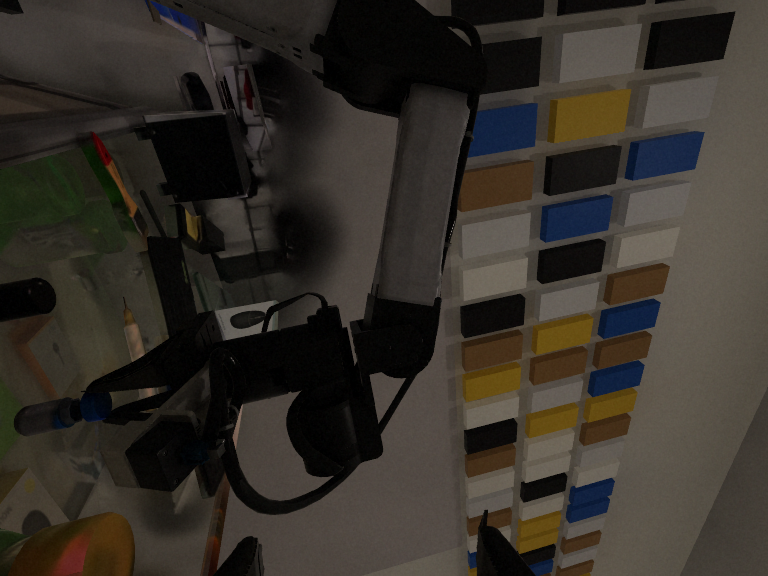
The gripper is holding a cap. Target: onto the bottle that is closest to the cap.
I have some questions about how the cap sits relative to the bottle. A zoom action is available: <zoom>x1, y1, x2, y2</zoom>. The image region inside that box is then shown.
<zoom>30, 350, 130, 450</zoom>
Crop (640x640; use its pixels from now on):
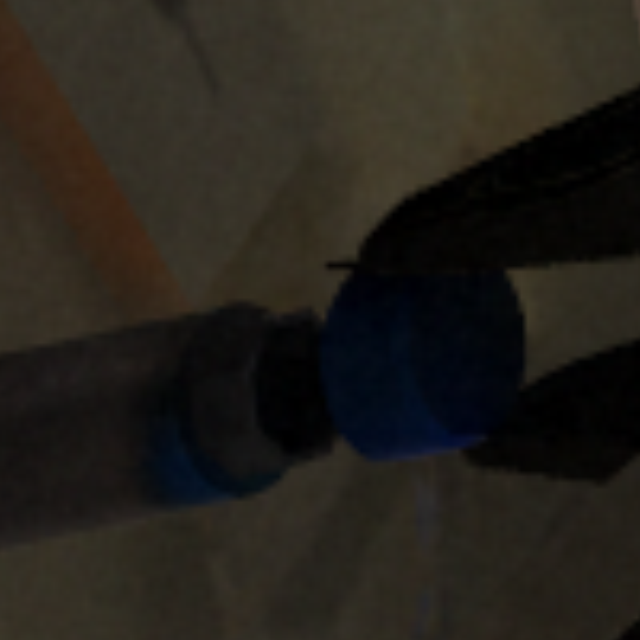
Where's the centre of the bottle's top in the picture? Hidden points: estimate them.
(299, 387)
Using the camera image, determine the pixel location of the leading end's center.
(389, 358)
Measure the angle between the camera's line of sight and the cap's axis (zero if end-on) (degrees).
58
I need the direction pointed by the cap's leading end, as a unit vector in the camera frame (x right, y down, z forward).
[-0.98, 0.18, -0.12]
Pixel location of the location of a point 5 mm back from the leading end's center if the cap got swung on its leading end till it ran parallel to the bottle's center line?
(430, 349)
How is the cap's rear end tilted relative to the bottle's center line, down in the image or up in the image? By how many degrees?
1° down
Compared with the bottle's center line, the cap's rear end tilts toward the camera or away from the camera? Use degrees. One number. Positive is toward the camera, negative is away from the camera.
0
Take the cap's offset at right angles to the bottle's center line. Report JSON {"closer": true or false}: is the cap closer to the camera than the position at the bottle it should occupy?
{"closer": true}
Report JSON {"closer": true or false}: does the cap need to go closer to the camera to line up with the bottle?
{"closer": false}
